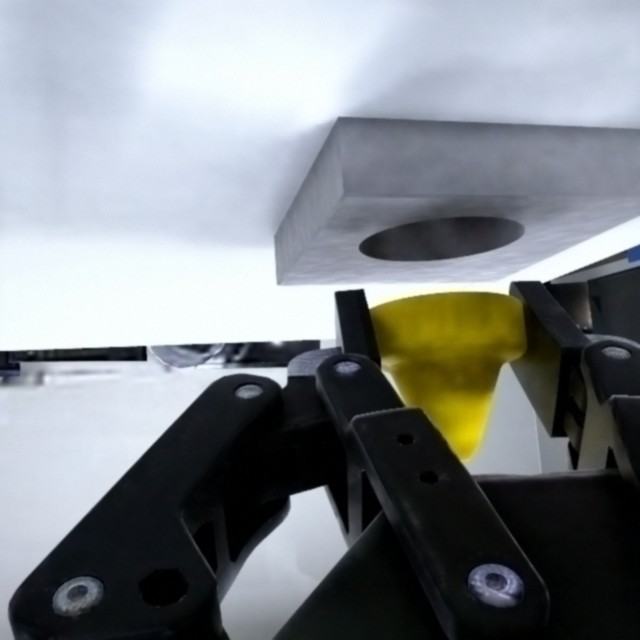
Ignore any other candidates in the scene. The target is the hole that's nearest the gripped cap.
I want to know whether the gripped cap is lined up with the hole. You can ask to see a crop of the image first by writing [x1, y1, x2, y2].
[280, 130, 640, 490]
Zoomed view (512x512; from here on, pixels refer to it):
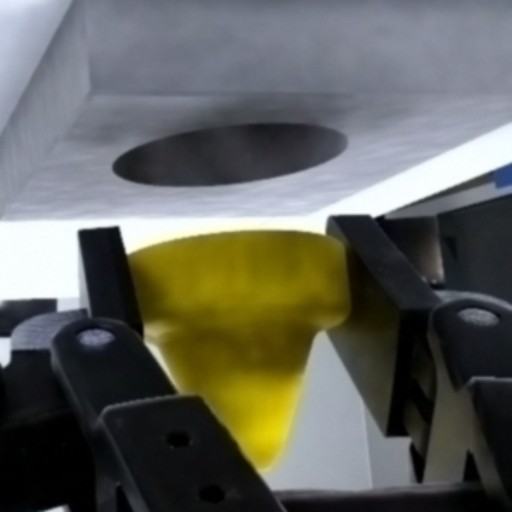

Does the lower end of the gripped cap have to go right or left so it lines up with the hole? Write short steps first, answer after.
Leading end at (227, 259), hole at (228, 158)
Gap along the axis ≈ 17.4 mm
Pushed straight in, it lands at (218, 160)
Its miss has a component of 9.9 px left
Scale that way ≈ 5.91 px/mm
Offset = 9.9 / 5.91 = 1.7 mm
Answer: Right

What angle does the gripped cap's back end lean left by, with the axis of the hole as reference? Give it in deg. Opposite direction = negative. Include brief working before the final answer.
Leading end at (227, 259)
30 mm back along its center line: (243, 438)
If it were straight, that would be at (243, 438)
The difference has a component of 0.0 px right
At about 6.21 px/mm, that's 0.0 / 6.21 = 0.0 mm
Its back end leans asin(0.0 / 30) = 0° that way
Answer: 0

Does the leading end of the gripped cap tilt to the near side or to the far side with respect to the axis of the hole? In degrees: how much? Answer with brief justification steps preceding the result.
If it were straight, the gripped cap would be seen about 82° from end-on
It's seen about 77° from end-on
Its back end leans 82 - 77 = 5° to the near side, so its leading end points to the far side
Answer: Far side, 5 degrees

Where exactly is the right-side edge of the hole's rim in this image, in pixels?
(348, 145)

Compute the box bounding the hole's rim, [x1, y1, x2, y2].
[112, 122, 348, 187]
